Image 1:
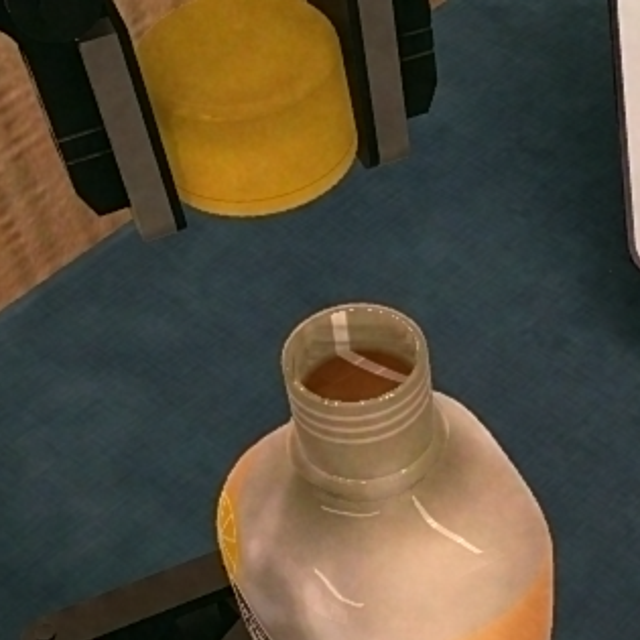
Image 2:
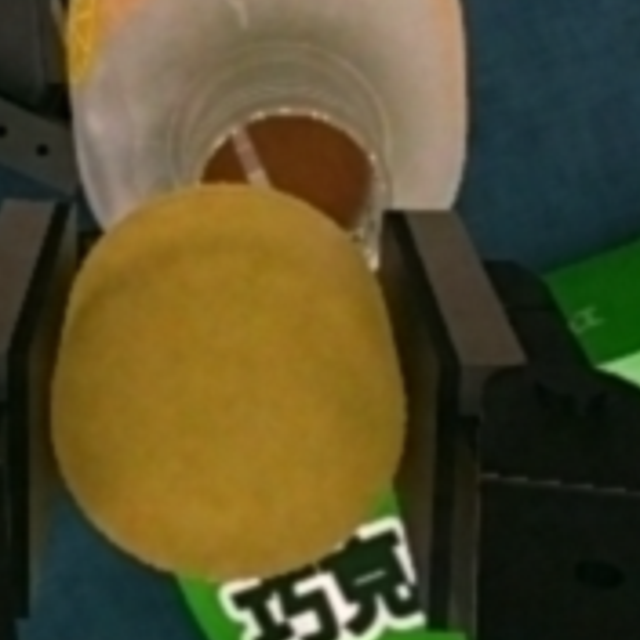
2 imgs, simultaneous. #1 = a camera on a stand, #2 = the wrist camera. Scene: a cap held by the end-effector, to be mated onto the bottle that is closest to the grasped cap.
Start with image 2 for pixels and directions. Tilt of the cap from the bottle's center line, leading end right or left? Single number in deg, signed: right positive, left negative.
1

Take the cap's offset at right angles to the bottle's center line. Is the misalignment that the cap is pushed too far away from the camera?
No
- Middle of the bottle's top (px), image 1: x=354, y=354
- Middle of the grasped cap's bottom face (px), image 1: x=258, y=151
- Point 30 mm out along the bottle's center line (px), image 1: x=334, y=225
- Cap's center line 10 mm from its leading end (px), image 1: x=245, y=97
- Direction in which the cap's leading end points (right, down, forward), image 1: [0.03, 0.60, 0.80]
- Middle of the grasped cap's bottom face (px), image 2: x=225, y=335
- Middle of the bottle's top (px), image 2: x=289, y=202
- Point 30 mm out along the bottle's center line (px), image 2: x=308, y=303
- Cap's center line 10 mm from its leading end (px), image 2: x=226, y=380
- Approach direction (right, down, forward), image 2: [0.01, -0.20, 0.98]
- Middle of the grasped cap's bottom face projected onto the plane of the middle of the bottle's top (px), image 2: x=214, y=174
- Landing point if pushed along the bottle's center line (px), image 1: x=298, y=357
